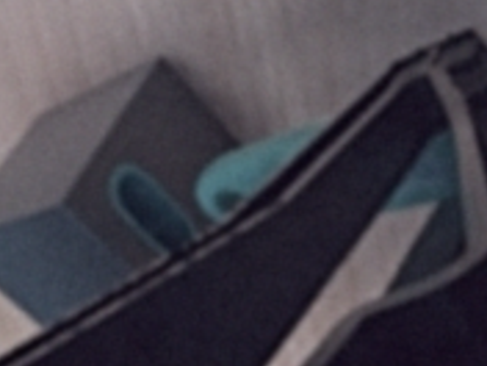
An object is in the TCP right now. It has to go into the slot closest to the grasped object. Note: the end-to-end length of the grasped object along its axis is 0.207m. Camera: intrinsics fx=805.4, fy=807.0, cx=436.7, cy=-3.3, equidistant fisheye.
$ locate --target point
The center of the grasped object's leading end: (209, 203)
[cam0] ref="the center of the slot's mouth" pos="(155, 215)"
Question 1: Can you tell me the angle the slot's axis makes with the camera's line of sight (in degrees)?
40 degrees
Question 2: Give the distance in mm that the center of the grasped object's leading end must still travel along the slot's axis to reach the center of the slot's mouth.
9.3 mm
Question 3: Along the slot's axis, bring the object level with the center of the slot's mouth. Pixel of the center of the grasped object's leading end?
(173, 213)
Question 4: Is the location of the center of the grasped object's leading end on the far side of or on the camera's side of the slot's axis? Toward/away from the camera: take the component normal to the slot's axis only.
Far side
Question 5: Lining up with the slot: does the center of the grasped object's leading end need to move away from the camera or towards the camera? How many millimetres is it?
Towards, 3.9 mm
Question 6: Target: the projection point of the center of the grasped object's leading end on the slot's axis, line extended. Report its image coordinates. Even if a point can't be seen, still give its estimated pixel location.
(191, 205)
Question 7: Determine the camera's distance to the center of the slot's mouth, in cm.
13.7 cm
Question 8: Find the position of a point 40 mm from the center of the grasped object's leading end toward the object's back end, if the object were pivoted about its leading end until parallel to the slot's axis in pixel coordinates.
(410, 142)
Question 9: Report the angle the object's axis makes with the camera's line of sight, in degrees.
43 degrees
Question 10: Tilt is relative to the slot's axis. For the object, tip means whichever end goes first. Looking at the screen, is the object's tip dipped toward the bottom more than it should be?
No
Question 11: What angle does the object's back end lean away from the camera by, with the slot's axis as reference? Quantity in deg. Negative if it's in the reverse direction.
-1
